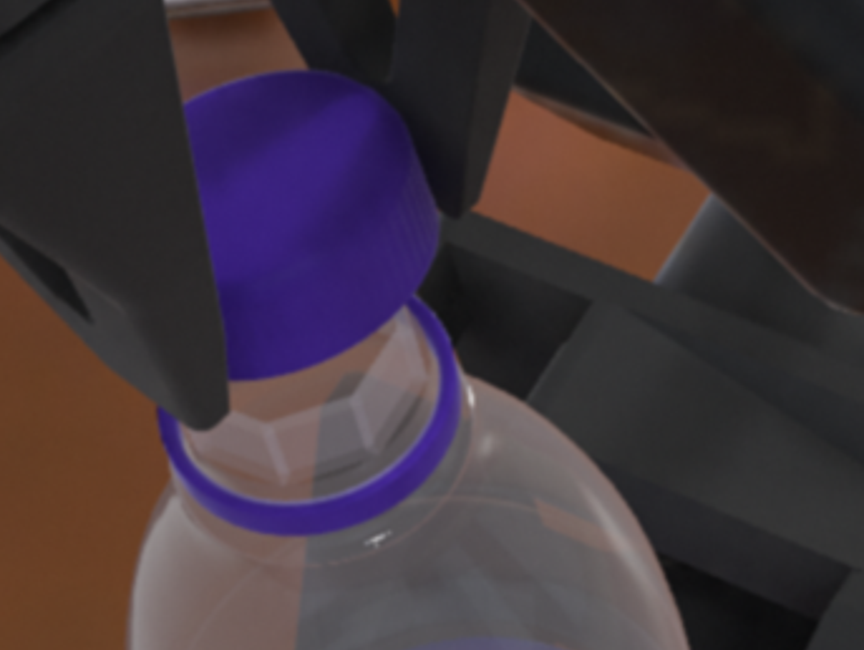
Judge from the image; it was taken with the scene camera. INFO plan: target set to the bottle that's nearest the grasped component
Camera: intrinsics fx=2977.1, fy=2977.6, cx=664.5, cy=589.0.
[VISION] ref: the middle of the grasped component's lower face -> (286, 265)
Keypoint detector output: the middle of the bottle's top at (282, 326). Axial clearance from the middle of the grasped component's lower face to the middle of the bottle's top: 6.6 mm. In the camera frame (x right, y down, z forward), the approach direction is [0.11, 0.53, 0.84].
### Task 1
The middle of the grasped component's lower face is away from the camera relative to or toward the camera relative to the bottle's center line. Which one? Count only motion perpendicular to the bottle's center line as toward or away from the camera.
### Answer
away

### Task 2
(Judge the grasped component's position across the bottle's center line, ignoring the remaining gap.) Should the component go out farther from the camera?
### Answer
No

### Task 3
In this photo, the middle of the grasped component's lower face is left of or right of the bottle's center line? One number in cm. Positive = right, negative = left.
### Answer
0.22

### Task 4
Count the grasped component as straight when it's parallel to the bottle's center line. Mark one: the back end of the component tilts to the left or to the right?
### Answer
left

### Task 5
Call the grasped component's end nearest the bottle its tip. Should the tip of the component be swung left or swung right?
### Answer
It should be swung left.

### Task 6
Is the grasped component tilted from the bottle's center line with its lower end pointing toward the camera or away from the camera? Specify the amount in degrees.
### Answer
toward, 11°

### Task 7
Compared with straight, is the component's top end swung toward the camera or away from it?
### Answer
The top end is swung away from the camera.

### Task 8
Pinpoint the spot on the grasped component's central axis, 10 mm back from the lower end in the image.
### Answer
(247, 185)

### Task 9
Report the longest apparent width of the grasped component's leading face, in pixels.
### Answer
324 px

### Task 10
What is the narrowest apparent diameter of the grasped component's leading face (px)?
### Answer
203 px

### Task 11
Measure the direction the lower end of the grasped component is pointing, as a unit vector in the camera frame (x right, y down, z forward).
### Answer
[0.25, 0.63, 0.73]

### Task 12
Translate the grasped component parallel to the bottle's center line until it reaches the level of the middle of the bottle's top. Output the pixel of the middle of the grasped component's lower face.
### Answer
(301, 309)

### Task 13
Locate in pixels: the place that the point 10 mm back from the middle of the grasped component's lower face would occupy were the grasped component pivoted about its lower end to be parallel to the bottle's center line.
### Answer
(261, 195)
